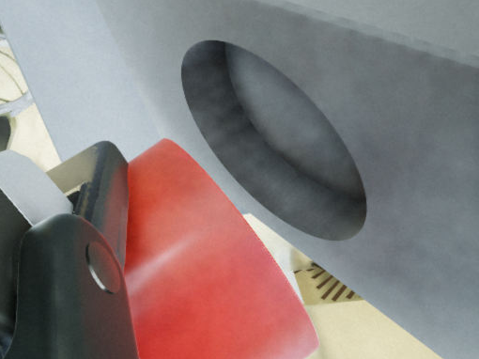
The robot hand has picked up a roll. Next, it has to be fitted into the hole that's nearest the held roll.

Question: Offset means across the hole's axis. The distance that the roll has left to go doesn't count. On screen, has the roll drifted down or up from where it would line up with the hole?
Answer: Down

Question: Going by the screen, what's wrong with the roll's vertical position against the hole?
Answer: It's low

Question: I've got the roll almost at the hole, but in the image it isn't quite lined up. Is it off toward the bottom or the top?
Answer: bottom

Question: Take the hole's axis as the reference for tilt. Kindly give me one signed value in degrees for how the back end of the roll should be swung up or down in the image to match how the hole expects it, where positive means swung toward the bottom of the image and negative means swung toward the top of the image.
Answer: +6°

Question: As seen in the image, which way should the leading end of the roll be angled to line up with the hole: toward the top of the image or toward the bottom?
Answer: top

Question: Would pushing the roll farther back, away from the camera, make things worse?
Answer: No

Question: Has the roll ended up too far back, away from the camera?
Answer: No

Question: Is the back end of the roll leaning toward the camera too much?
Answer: No
